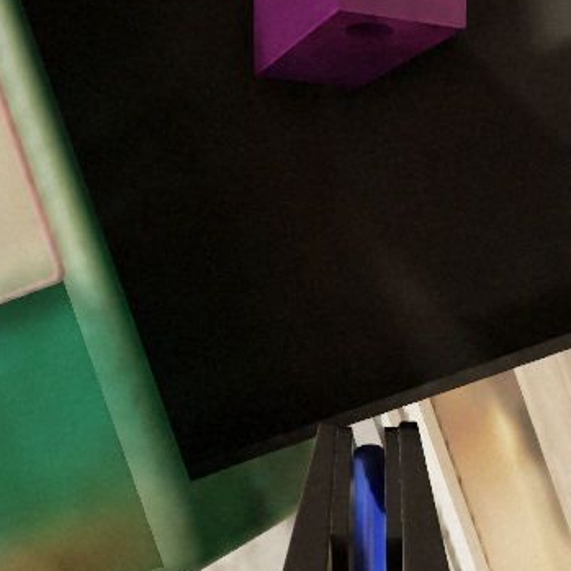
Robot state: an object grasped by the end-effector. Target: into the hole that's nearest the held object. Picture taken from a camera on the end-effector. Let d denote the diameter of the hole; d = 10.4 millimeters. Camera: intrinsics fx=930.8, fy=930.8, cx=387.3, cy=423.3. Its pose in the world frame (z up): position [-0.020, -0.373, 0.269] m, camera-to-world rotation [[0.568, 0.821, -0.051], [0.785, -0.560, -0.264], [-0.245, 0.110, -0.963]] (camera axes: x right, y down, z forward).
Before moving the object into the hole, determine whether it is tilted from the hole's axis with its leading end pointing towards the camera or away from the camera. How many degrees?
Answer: 2.8° towards

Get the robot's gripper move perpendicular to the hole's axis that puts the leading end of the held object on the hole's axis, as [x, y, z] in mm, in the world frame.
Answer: [0.3, 0.4, 3.1]

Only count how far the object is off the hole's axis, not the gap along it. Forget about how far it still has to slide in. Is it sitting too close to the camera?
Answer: No

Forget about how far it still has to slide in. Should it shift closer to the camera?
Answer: Yes

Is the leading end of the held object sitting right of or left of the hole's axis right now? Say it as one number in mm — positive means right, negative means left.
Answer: 0.3

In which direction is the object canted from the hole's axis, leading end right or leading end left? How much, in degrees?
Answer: 0.7° right
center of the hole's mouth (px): (369, 30)
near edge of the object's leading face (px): (370, 448)
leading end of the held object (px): (370, 445)
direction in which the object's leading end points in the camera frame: [0.02, -0.99, -0.16]

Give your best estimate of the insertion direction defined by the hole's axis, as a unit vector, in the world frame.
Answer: [-0.81, 0.59, 0.00]
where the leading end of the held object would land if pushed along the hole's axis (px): (370, 35)
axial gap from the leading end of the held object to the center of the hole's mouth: 88.4 mm
